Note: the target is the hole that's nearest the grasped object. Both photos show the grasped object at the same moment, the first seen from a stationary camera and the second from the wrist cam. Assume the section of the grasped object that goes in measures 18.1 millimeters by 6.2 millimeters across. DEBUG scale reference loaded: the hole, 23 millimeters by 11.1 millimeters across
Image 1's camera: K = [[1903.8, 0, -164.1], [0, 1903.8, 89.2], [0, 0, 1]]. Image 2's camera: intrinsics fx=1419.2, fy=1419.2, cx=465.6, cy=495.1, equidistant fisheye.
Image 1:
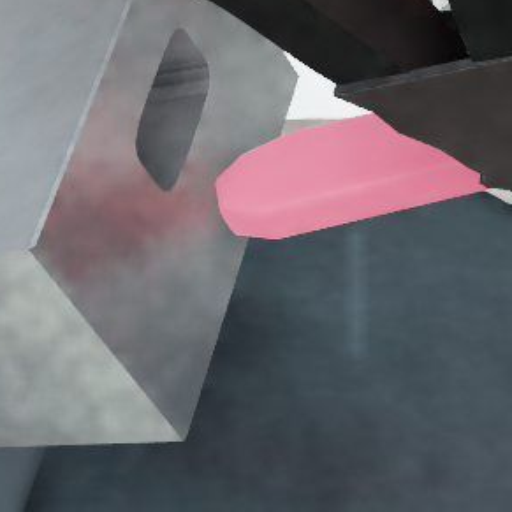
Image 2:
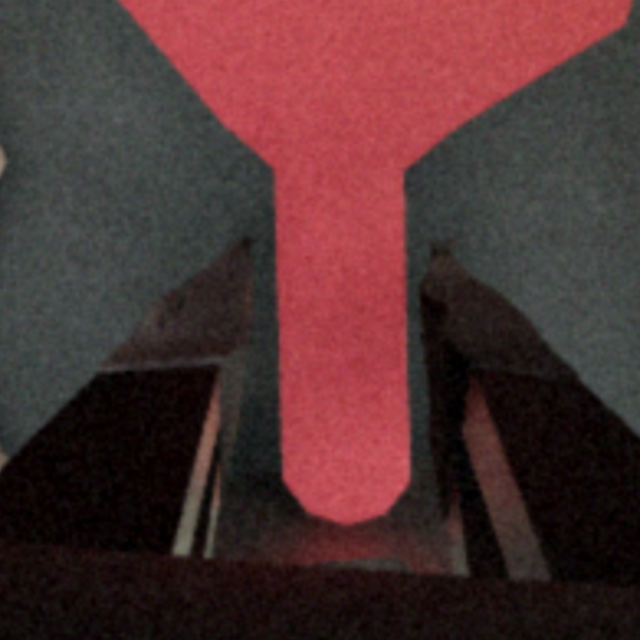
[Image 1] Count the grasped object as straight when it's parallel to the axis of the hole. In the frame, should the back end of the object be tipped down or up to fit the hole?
down

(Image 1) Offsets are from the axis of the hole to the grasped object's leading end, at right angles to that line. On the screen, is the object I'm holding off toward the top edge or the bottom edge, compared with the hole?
bottom

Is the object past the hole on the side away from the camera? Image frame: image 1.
Yes

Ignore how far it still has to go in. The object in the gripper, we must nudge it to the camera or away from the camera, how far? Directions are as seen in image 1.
To the camera, 7.8 mm.

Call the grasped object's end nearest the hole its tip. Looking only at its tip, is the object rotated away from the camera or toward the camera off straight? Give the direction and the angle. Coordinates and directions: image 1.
Away from the camera, 3.3°

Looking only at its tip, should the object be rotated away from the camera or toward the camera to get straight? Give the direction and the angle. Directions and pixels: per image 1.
Toward the camera, 3.3°

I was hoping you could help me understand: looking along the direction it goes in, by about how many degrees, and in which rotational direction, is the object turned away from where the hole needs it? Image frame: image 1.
9.1° clockwise
